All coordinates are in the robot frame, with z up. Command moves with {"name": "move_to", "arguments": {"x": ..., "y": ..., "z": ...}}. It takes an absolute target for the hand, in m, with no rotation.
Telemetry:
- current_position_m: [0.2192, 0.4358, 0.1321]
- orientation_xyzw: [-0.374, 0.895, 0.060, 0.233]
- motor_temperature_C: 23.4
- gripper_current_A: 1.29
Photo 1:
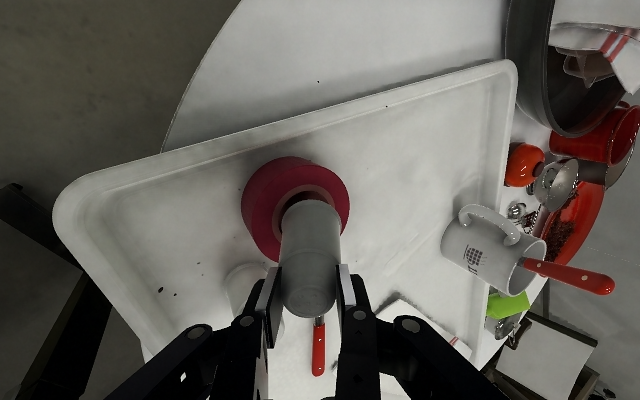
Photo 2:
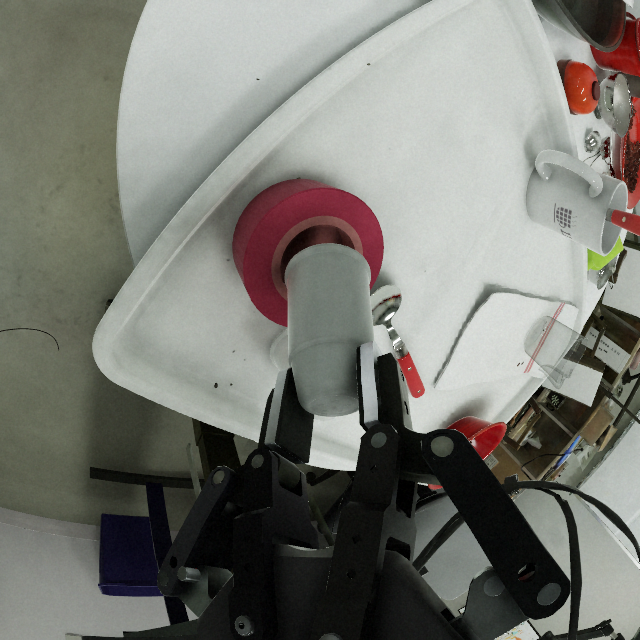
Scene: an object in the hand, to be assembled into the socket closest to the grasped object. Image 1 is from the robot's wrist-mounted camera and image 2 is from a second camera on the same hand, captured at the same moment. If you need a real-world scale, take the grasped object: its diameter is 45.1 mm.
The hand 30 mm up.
{"name": "move_to", "arguments": {"x": 0.2192, "y": 0.4358, "z": 0.1621}}
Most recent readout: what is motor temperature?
23.4 C
